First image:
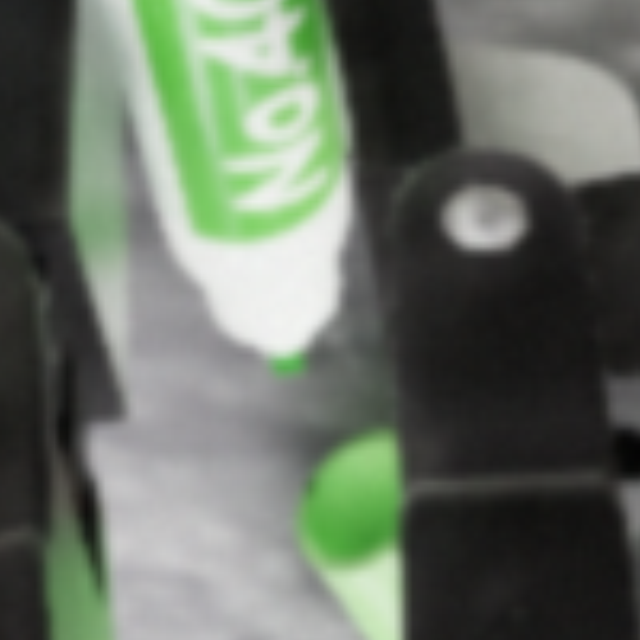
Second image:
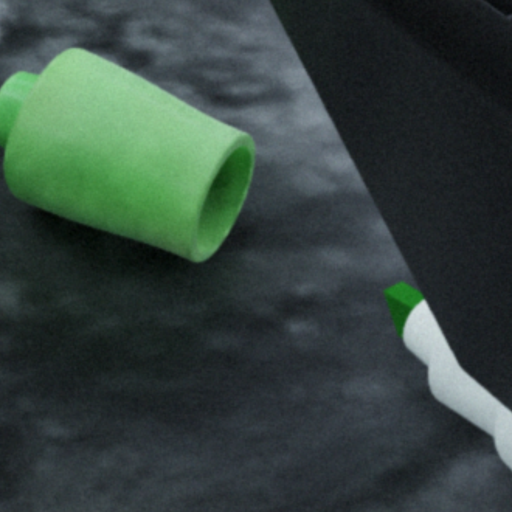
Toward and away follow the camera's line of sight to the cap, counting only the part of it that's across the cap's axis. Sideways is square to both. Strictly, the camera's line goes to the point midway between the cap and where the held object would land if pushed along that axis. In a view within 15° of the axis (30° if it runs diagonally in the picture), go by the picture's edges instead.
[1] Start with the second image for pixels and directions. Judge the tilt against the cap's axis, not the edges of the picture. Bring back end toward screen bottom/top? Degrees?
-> Toward screen top, 6°
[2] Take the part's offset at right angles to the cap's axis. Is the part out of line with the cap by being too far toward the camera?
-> Yes
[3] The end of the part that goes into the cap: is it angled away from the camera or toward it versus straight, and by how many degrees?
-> Away from the camera, 26°
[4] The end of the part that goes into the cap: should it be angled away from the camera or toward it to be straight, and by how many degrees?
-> Toward the camera, 26°
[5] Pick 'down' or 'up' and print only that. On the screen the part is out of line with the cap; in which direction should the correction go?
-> up
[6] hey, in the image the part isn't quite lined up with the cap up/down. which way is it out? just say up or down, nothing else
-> down
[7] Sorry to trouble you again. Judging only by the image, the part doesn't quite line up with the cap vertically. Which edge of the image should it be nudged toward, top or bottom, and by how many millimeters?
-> Top, 2.5 mm
